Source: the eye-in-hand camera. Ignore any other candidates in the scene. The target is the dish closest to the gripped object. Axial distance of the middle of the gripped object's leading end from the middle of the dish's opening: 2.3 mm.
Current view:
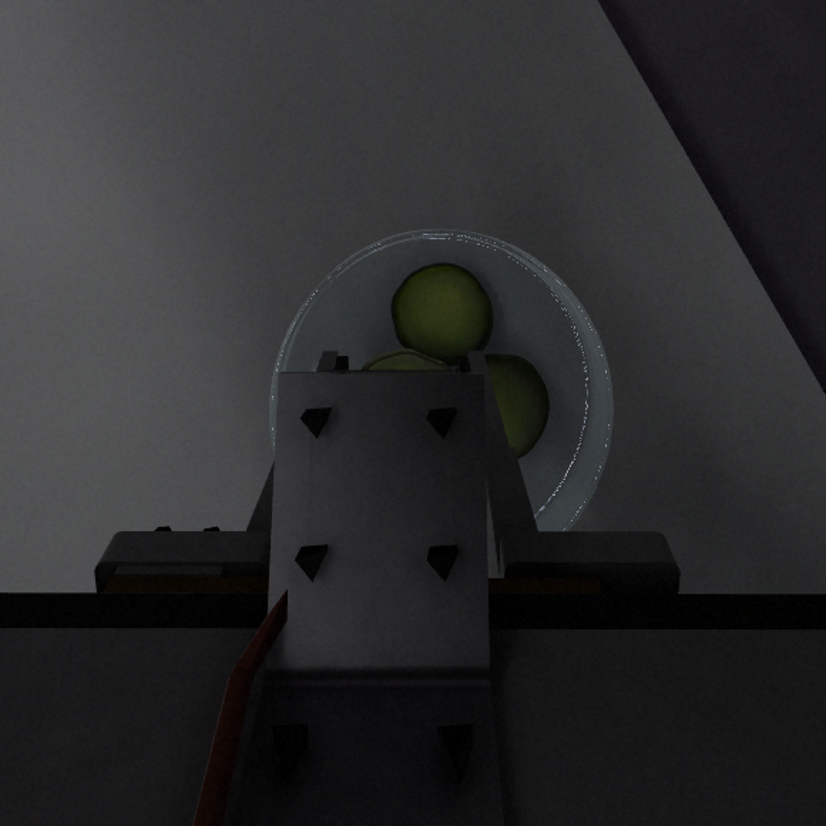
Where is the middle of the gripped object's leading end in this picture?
(402,403)
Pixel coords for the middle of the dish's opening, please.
(444,405)
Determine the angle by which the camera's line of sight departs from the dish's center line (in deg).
15.4°
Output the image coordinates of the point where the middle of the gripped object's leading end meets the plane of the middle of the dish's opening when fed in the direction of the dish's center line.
(402,401)
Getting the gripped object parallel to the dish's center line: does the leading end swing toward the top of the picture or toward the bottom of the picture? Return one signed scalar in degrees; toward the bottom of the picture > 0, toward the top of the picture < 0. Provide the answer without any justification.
-1.1
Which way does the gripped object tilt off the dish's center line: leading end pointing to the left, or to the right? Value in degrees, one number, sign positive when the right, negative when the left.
3.6
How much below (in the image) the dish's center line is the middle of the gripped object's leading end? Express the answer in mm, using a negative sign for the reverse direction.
-1.1
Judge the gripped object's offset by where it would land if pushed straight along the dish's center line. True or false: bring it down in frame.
True
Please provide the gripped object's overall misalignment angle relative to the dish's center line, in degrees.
3.8°
